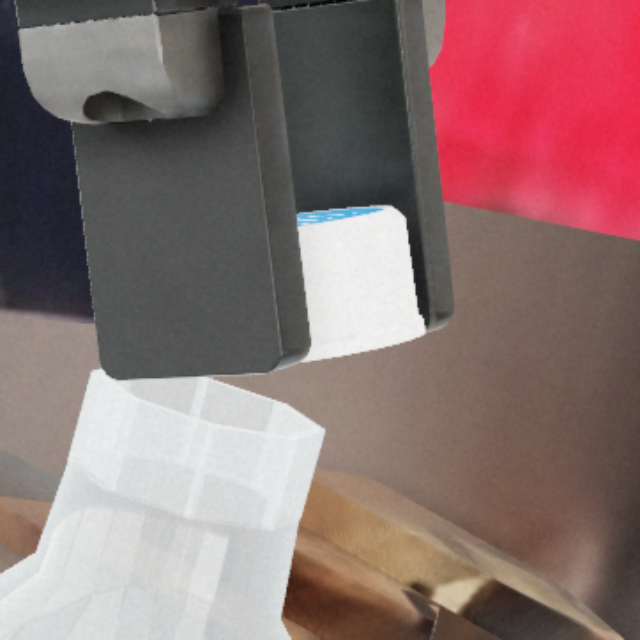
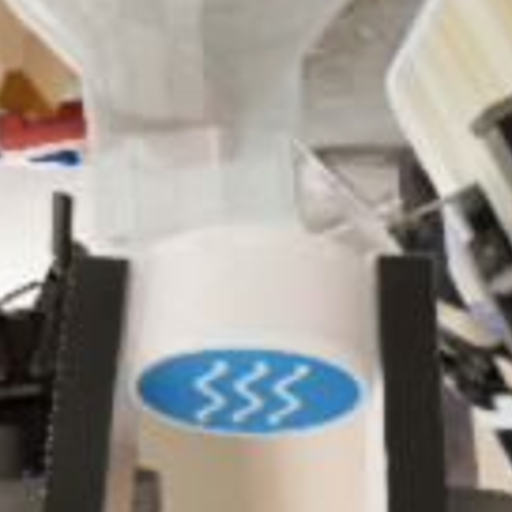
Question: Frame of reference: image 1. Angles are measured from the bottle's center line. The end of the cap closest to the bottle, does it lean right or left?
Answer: It leans right.

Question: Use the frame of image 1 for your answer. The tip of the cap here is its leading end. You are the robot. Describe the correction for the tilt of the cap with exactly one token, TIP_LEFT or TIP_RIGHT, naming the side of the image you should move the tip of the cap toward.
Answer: TIP_LEFT

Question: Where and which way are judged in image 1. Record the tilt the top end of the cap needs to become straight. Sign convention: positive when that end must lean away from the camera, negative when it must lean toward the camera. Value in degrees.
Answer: -4°

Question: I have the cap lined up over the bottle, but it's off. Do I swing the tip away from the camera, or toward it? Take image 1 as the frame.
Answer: Away from the camera.

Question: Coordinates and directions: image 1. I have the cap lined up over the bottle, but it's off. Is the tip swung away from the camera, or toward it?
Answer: Toward the camera.

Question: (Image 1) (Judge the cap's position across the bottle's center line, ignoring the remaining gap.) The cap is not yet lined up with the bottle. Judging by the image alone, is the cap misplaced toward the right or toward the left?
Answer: Toward the right

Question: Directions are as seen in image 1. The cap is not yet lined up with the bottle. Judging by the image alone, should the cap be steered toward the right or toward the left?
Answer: Toward the left

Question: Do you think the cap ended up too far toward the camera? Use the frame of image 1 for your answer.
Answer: No
